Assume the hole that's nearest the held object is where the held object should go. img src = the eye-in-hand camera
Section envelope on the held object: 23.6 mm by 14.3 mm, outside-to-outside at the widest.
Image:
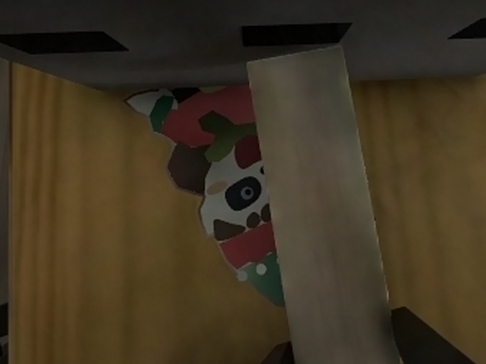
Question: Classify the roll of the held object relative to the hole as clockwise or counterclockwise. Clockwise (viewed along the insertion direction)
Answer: Counterclockwise
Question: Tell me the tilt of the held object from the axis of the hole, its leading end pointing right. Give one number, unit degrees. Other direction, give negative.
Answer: -7
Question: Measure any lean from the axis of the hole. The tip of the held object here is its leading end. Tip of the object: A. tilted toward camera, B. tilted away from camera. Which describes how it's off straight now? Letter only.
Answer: A
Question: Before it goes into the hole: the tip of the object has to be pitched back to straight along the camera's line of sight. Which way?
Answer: Away from the lens
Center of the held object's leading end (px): (294, 58)
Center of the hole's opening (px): (293, 35)
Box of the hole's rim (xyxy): [237, 22, 353, 46]
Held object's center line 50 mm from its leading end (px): (328, 253)
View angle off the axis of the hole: 73°
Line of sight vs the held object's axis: 80°
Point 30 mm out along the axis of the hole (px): (299, 150)
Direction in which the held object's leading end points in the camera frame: [-0.16, -0.98, 0.08]
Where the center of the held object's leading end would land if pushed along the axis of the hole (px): (293, 35)
